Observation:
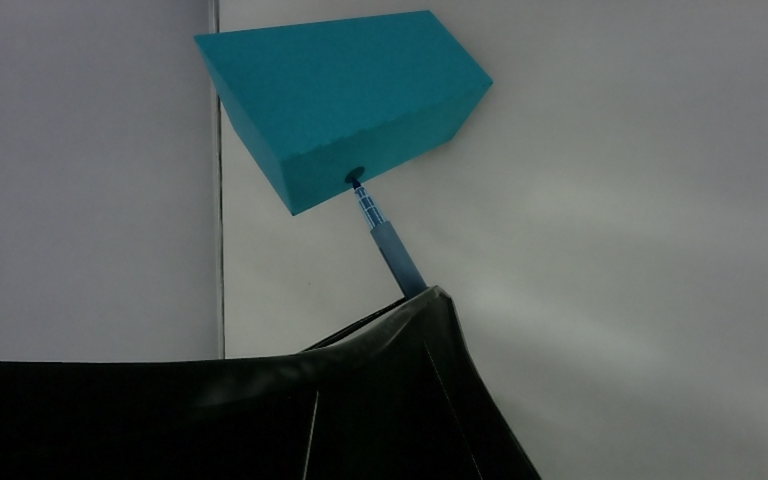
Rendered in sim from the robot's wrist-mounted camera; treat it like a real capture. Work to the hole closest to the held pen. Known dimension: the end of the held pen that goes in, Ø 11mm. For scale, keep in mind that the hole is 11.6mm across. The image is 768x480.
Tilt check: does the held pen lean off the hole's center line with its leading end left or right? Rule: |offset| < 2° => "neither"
Right
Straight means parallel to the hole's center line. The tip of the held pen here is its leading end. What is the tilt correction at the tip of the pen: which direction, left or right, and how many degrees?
Left, 7°
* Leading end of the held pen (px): [352, 178]
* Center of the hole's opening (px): [354, 175]
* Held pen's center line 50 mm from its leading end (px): [404, 269]
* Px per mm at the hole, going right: 2.1
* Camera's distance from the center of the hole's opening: 11.2 cm
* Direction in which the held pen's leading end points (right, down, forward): [-0.49, -0.87, 0.11]
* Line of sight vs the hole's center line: 66°
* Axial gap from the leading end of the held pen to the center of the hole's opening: 0.04 cm
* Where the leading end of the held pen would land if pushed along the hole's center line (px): [352, 178]
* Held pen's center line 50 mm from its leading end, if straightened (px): [415, 263]
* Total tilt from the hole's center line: 7°
